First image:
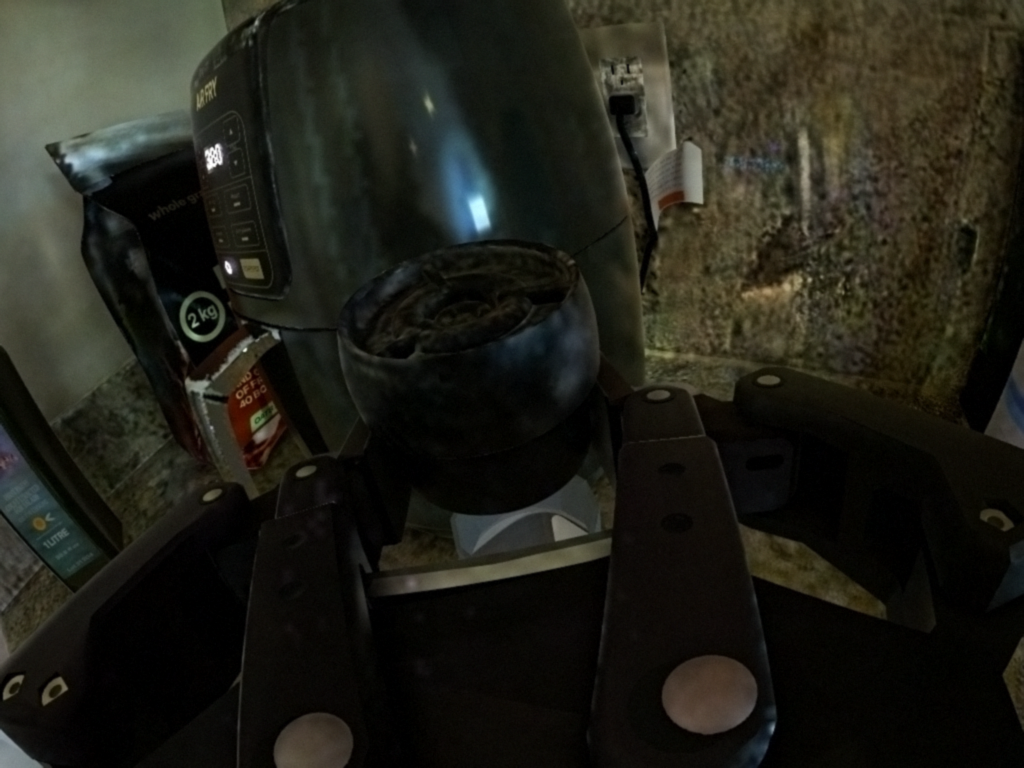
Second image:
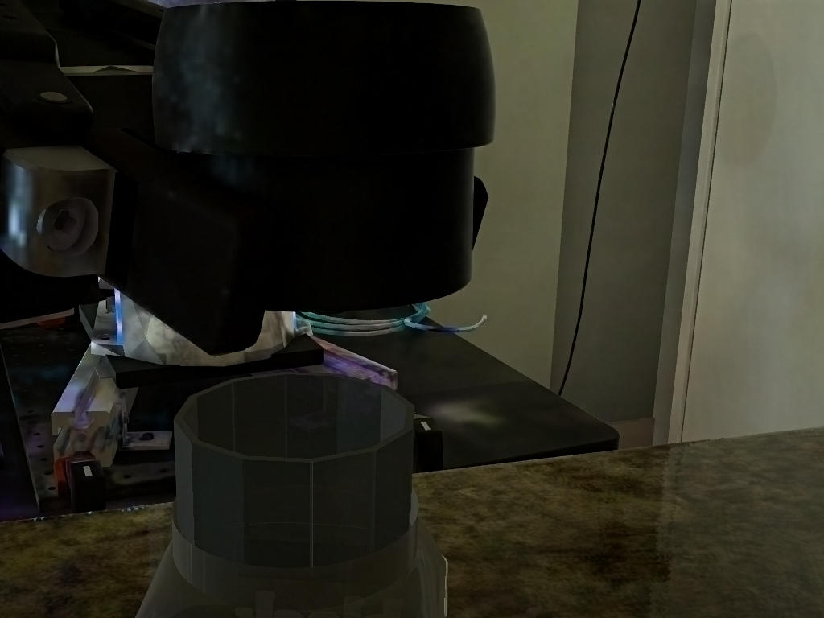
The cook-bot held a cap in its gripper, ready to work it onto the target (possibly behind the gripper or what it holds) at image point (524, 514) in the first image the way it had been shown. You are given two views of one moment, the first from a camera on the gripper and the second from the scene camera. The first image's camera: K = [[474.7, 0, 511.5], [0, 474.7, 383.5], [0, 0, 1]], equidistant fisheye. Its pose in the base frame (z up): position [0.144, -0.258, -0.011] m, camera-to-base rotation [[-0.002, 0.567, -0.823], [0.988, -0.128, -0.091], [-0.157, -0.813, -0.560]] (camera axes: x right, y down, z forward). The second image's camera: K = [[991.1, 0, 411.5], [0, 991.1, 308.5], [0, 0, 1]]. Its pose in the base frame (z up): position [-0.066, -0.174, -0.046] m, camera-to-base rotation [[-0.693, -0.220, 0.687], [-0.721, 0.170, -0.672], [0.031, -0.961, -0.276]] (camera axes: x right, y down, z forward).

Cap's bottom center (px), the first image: (496, 441)
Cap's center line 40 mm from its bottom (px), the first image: (458, 296)
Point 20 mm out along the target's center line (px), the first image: (512, 462)
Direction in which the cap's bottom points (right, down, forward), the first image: [0.16, 0.78, 0.61]
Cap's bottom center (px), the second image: (329, 279)
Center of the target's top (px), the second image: (297, 412)
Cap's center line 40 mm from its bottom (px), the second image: (323, 26)
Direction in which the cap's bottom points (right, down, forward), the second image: [0.00, 0.97, 0.23]
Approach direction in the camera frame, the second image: [-0.03, 0.96, 0.28]
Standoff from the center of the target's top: 23.7 mm
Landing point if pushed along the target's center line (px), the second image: (328, 414)
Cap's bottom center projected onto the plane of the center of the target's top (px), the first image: (511, 503)
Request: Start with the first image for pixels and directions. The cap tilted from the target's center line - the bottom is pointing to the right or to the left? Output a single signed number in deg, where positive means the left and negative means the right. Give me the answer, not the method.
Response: -1
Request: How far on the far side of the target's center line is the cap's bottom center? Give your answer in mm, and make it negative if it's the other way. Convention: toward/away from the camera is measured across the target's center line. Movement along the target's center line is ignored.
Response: 4.8
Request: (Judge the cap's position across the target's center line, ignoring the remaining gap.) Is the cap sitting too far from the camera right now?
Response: Yes
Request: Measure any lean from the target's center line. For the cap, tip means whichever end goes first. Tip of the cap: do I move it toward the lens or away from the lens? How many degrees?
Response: Toward the lens, 3°
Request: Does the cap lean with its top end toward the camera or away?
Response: toward
